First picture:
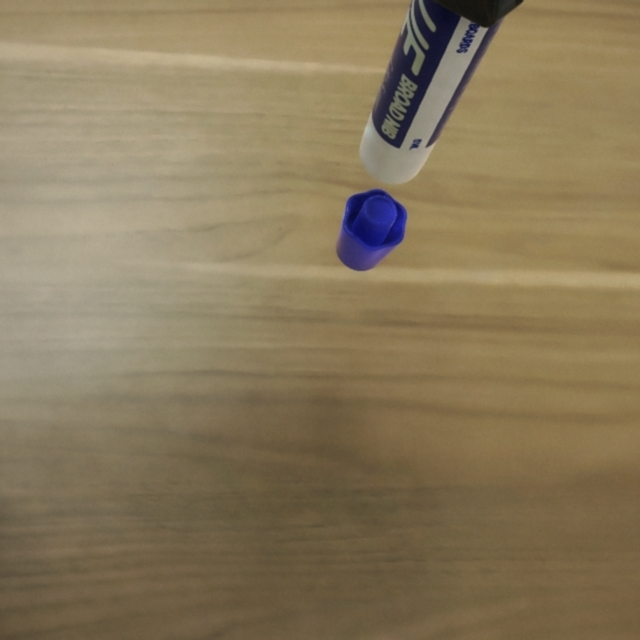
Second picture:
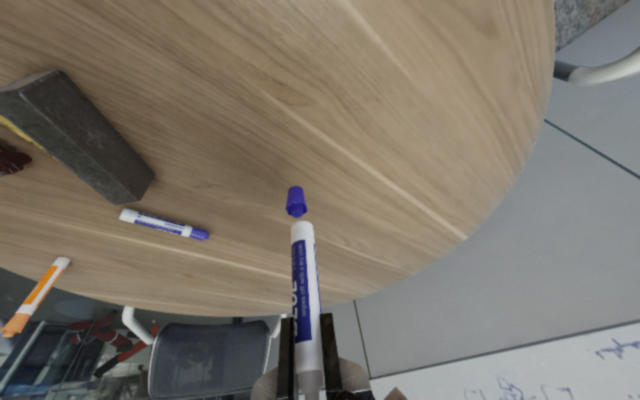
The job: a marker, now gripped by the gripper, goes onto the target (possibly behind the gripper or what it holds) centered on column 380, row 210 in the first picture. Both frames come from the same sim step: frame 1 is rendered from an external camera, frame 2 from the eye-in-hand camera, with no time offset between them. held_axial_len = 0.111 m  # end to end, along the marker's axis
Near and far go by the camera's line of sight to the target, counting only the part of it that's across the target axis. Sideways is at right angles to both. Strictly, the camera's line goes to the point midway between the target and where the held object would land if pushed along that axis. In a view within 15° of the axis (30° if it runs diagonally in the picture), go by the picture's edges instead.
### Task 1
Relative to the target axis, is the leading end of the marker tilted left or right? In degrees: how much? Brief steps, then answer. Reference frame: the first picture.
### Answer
Leading end at (390, 155)
50 mm back along its center line: (449, 26)
If it were straight, that would be at (453, 28)
The difference has a component of 5.0 px left
At about 5.08 px/mm, that's 5.0 / 5.08 = 1.0 mm
Its tail end leans asin(1.0 / 50) = 1° that way, so its leading end points right
Answer: 1 deg right
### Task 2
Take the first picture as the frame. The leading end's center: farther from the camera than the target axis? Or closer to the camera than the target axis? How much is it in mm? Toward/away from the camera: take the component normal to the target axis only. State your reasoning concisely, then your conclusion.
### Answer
The first picture: leading end at (390, 155), target at (380, 210)
The second picture: leading end at (302, 227), target at (297, 214)
Let g be the gap along the axis, d the offset away from the first picture's camera, and s the offset to the right in the first picture
s ≈ -4.3 mm
In the first picture it looks 13.8 mm out along the axis: 0.48 g + 0.88 d + 0.02 s = 13.8
In the second picture it looks 10.3 mm out along the axis: 0.77 g - 0.26 d + 0.58 s = 10.3
Solving: g = 18.5 mm, d = 5.7 mm
Answer: 5.7 mm farther
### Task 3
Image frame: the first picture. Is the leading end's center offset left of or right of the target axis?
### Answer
Left
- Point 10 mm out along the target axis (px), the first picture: (388, 194)
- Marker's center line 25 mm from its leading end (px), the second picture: (303, 255)
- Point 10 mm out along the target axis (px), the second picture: (297, 223)
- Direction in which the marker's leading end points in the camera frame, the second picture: [-0.10, -0.71, 0.70]
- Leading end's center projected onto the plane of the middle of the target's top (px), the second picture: (300, 209)
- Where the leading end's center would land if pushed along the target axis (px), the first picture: (374, 187)
